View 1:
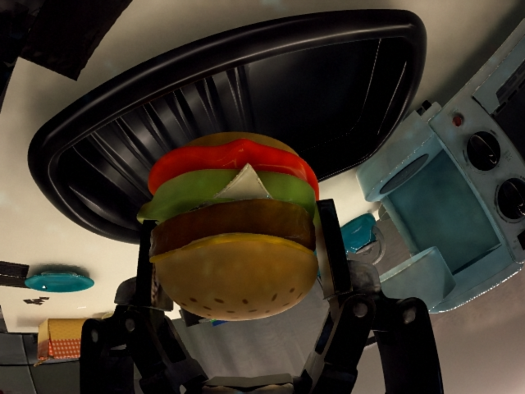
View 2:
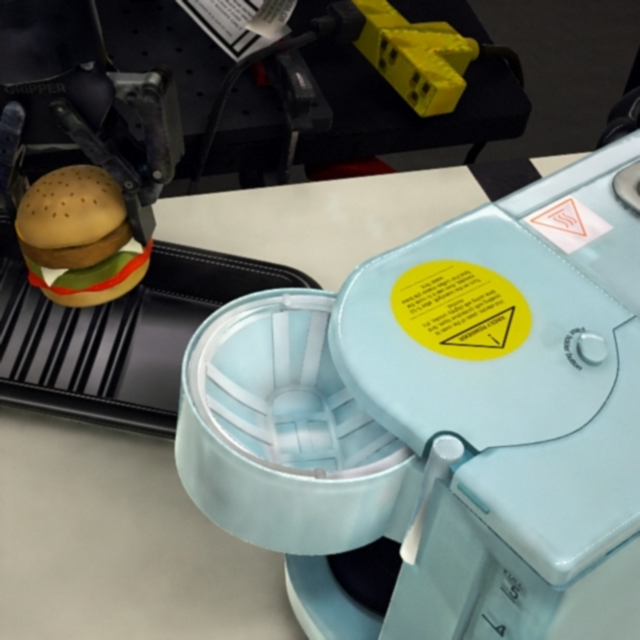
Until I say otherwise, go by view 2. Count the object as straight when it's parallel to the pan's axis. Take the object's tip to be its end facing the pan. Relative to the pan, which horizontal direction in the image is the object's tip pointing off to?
Right
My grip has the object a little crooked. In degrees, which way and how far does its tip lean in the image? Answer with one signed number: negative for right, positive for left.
-17°
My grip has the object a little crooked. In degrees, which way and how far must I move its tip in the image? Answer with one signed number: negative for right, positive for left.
17°
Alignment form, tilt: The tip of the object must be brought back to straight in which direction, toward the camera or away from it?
The tip must be brought back 6° away from the camera.
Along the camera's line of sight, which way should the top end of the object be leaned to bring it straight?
Toward the camera
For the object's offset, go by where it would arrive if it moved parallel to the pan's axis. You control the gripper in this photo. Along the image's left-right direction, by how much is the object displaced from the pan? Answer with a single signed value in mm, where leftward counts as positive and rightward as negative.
+18.0 mm
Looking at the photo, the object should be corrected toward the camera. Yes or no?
Yes
